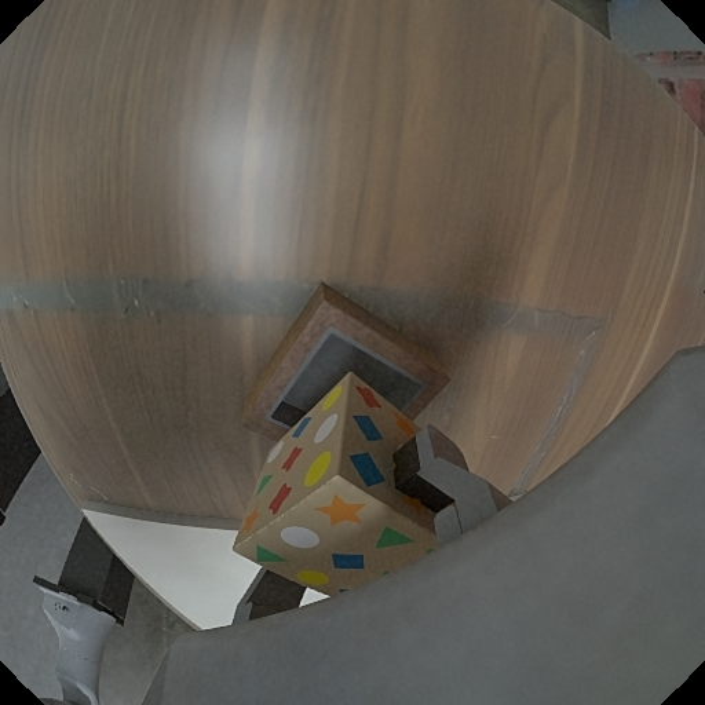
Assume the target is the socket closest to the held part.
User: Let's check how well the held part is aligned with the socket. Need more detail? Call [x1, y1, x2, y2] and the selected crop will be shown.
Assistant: [170, 260, 570, 660]
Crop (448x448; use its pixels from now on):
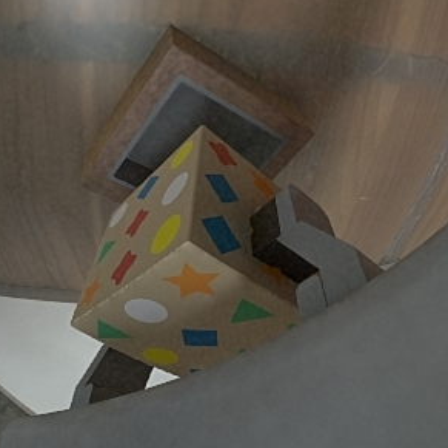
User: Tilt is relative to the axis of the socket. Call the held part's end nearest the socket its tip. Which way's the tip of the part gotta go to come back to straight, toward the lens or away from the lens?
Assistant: Toward
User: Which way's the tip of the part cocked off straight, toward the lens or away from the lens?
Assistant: Away
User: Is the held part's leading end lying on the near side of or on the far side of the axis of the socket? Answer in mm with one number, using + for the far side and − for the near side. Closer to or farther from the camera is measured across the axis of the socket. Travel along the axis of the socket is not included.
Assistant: 1
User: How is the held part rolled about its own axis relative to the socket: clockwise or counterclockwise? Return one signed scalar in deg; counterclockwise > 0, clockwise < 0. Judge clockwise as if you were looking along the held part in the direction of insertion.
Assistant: -6
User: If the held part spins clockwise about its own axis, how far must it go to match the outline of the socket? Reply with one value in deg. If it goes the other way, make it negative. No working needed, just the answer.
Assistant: -6
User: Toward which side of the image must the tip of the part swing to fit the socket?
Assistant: Left
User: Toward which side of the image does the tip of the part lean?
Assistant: Right
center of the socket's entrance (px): (197, 159)
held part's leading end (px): (208, 213)
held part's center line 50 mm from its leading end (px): (201, 326)
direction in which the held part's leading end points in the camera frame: [0.05, -0.39, 0.92]
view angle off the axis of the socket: 38°
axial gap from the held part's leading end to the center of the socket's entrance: 32 mm
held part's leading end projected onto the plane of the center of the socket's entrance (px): (198, 161)
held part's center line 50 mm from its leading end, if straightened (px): (232, 332)
